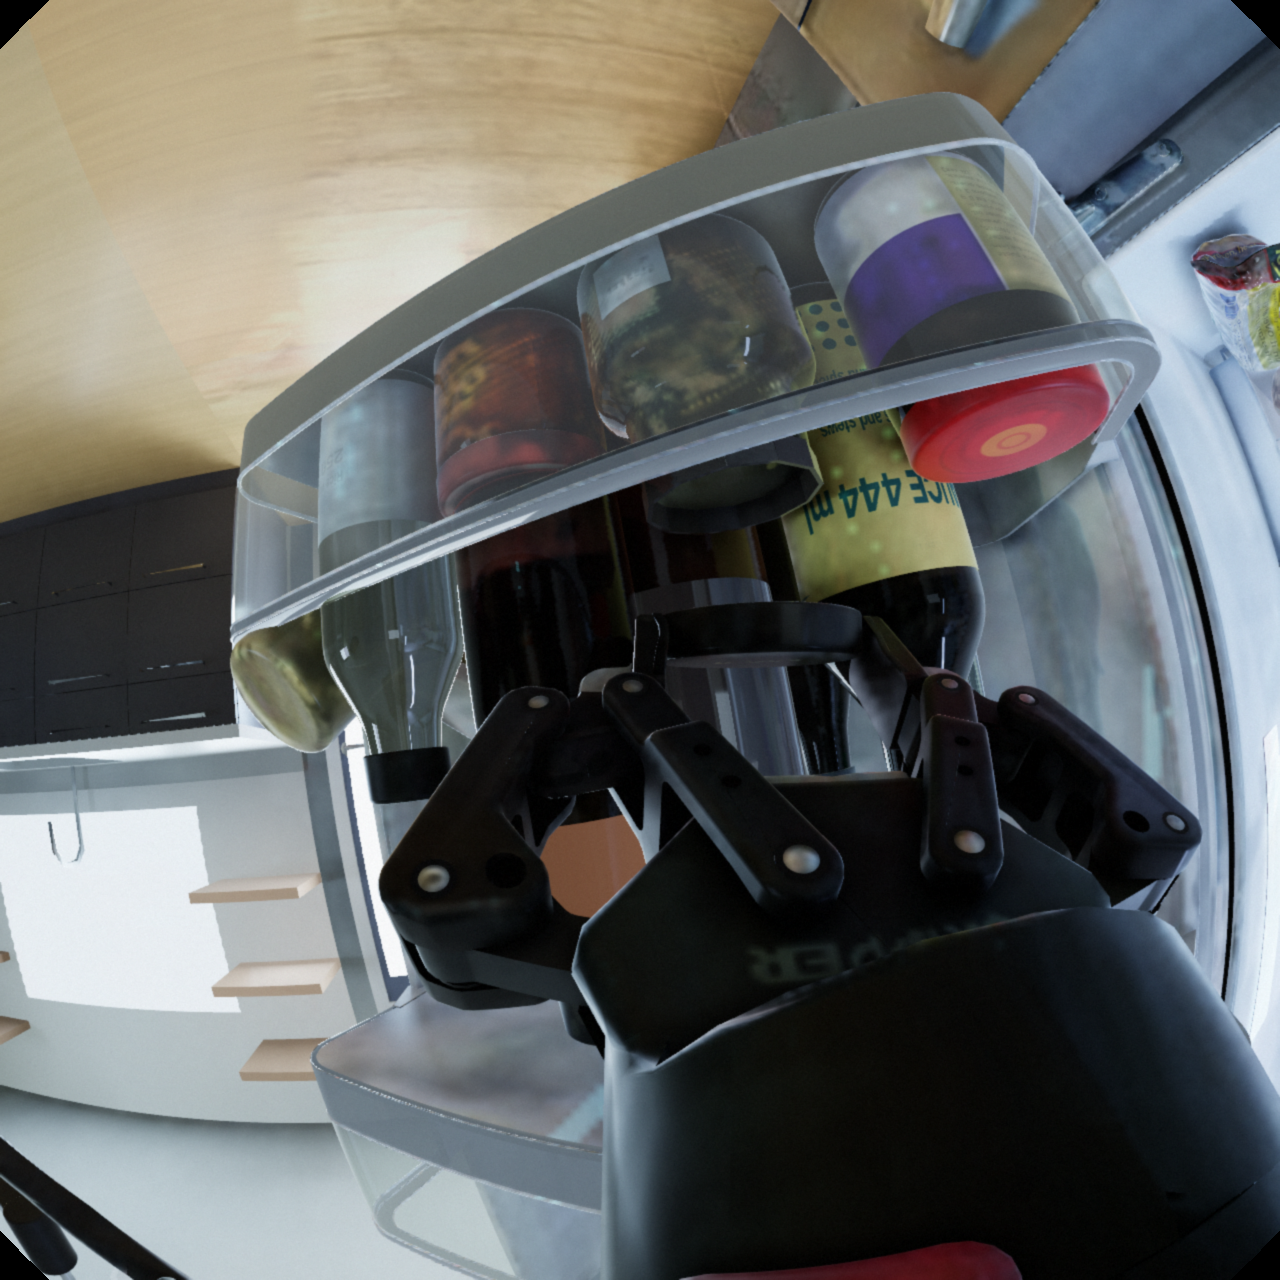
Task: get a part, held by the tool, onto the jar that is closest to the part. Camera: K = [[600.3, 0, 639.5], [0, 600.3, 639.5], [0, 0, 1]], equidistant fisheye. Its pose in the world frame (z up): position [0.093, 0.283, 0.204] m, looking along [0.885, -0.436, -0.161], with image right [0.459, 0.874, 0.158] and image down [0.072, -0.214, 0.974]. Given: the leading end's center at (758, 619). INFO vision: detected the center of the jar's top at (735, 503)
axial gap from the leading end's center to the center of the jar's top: 33.5 mm
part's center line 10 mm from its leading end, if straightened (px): (764, 653)
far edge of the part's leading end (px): (760, 631)
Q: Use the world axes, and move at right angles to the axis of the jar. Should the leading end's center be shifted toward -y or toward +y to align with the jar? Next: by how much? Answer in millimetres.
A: 1.8 mm +y
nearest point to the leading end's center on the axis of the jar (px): (758, 615)
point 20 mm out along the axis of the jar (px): (749, 568)
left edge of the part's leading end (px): (656, 623)
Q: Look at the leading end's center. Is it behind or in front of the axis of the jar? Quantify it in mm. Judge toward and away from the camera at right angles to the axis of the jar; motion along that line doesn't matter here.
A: 5.4 mm behind
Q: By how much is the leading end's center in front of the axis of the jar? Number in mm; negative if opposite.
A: -5.4
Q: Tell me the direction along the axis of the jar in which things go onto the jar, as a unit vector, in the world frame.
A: [0.00, 0.00, -1.00]
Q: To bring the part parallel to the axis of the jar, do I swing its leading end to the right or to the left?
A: left
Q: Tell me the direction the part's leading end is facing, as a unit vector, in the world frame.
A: [0.02, 0.15, -0.99]
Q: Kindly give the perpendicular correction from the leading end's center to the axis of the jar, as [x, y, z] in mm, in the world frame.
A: [-5.1, 1.8, 0.0]
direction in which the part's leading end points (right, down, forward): [-0.01, -0.99, 0.11]
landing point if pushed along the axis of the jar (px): (735, 509)
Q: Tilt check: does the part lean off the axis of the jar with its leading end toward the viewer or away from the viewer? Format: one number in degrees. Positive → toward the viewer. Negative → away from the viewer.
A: +1
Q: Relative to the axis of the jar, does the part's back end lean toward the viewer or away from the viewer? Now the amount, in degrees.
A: 1° away
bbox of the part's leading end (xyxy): [655, 600, 861, 632]
